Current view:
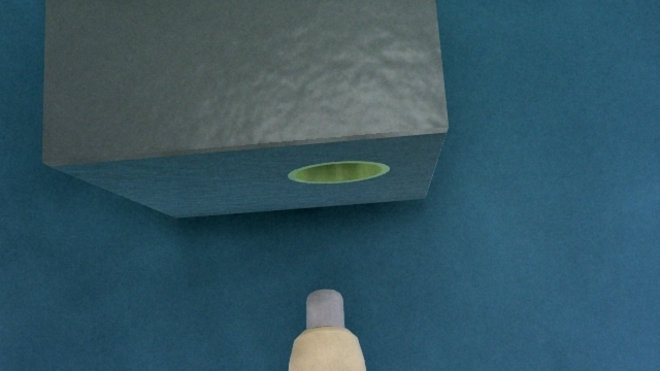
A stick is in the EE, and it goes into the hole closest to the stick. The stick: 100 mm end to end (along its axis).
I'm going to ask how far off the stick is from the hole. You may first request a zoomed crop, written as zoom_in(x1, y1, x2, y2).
zoom_in(130, 41, 460, 371)
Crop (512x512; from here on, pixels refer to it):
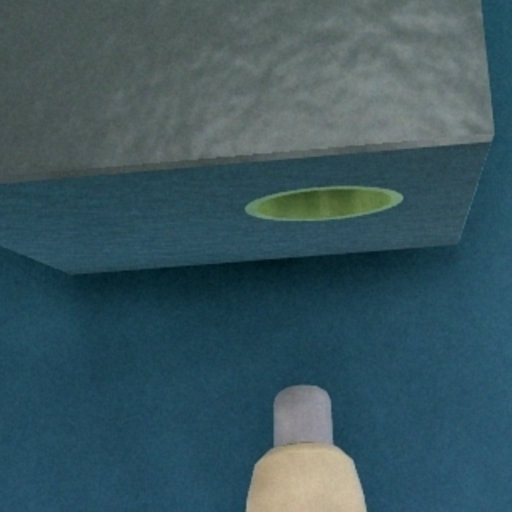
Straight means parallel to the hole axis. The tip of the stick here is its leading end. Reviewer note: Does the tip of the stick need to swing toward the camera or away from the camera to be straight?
The tip needs to swing 16.4° toward the camera.
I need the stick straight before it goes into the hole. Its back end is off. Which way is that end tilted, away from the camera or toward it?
Toward the camera.
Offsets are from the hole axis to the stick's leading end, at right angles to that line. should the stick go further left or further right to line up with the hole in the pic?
further right
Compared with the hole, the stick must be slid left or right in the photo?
Right
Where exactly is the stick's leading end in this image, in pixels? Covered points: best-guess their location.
(301,389)
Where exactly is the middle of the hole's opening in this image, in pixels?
(323,204)
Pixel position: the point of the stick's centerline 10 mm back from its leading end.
(304,481)
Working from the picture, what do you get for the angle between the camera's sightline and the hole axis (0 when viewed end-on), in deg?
78.0
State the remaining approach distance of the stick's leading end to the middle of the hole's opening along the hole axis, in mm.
21 mm
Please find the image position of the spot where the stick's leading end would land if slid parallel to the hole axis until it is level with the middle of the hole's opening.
(290,206)
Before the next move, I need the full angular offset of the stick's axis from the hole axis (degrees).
16.5
